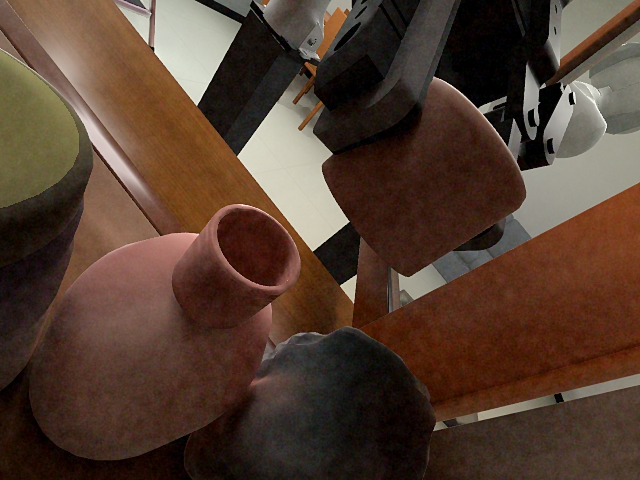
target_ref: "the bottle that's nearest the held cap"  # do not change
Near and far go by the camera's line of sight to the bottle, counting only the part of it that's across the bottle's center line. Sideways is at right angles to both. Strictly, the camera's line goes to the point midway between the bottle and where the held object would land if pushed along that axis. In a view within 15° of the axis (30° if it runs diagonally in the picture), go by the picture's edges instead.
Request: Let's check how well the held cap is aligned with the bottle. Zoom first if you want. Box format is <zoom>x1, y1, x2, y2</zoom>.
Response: <zoom>180, 90, 550, 460</zoom>
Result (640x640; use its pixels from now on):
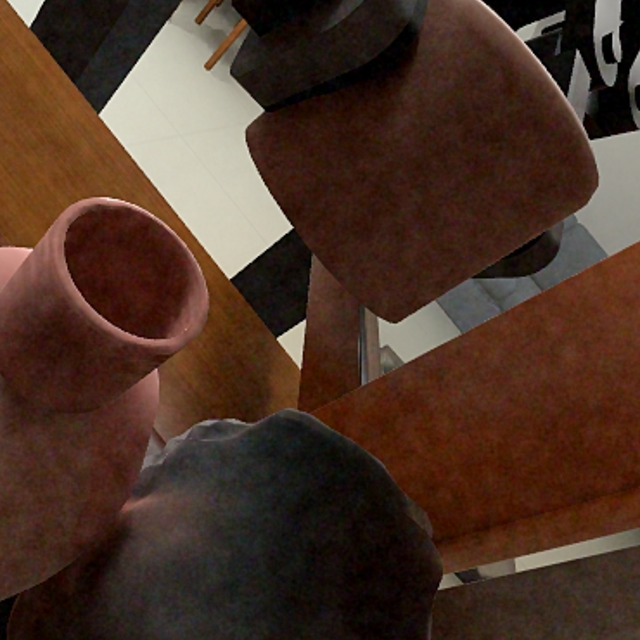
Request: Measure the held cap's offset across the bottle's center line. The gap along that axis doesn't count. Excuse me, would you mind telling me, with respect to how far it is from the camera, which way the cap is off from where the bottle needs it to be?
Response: Too far from the camera
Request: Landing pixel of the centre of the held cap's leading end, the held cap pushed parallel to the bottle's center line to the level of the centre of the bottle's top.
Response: (197, 321)
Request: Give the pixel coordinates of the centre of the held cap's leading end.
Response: (327, 220)
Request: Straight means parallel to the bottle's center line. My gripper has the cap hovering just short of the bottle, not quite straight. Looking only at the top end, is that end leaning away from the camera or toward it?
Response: Away from the camera.
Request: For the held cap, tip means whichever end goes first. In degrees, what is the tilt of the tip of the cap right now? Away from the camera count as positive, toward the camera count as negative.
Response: -10°
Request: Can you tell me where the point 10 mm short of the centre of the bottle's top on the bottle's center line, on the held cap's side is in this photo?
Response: (173, 235)
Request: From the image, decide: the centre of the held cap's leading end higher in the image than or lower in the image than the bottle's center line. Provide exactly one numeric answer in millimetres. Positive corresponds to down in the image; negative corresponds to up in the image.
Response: 13.1
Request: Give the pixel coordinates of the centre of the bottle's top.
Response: (138, 269)
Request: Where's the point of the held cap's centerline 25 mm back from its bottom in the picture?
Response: (490, 95)
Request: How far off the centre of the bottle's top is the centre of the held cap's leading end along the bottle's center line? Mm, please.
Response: 29.8 mm
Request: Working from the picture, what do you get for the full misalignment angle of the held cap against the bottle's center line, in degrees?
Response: 10°
